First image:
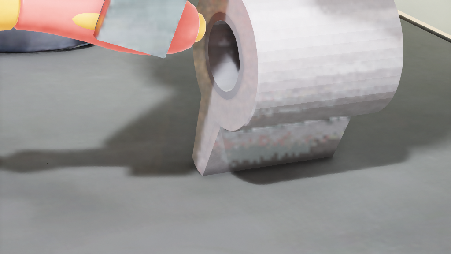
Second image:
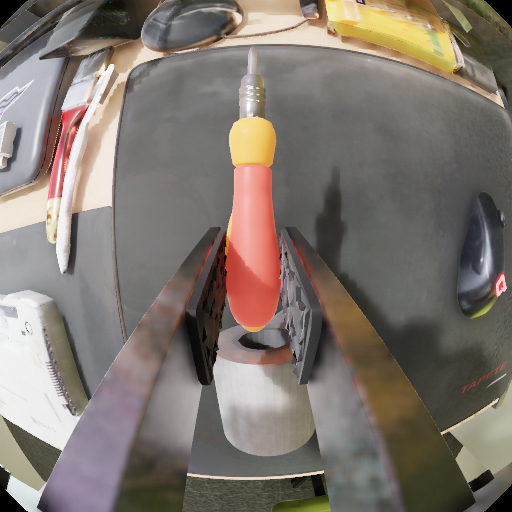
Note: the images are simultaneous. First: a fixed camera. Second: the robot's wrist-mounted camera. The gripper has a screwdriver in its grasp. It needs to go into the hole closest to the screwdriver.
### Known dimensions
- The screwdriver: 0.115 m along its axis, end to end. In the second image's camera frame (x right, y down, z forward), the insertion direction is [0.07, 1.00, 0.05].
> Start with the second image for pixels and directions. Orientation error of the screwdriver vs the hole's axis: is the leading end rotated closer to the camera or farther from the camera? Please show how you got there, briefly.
If it were straight, the screwdriver would be seen about 69° from end-on
It's seen about 59° from end-on
Its tail end leans 69 - 59 = 10° closer to the camera, so its leading end points farther from the camera
Final answer: Farther
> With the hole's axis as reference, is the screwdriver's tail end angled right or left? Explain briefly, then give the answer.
Leading end at (253, 329)
50 mm back along its center line: (252, 202)
If it were straight, that would be at (244, 205)
The difference has a component of 8.2 px right
At about 2.69 px/mm, that's 8.2 / 2.69 = 3.0 mm
Its tail end leans asin(3.0 / 50) = 3° that way, so its leading end points left
Final answer: Right
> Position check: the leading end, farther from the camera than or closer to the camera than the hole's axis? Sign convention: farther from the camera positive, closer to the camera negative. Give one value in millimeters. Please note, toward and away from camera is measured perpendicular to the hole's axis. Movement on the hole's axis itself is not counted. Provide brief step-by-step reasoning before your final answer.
The second image: leading end at (253, 329), hole at (264, 338)
The first image: leading end at (203, 28), hole at (223, 56)
Let g be the gap along the axis, d the offset away from the second image's camera, and s the offset to the right in the second image
s ≈ -4.3 mm
In the second image it looks 4.2 mm out along the axis: 0.92 g + 0.39 d + 0.01 s = 4.2
In the first image it looks -9.7 mm across the axis (down is positive): 0.95 d - 0.32 s = -9.7
Solving: g = 9.6 mm, d = -11.7 mm
Final answer: -11.7
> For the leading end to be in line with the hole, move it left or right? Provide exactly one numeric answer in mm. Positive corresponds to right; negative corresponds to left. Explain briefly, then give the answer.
Leading end at (253, 329), hole at (264, 338)
Gap along the axis ≈ 9.6 mm
Pushed straight in, it lands at (255, 350)
Its miss has a component of 9.6 px left
Scale that way ≈ 2.26 px/mm
Offset = 9.6 / 2.26 = 4.2 mm
Final answer: 4.2
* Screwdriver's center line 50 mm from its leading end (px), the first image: (55, 11)
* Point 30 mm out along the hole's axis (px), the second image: (260, 275)
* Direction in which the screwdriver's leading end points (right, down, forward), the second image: [0.00, 0.97, 0.23]
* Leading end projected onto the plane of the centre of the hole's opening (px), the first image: (230, 25)
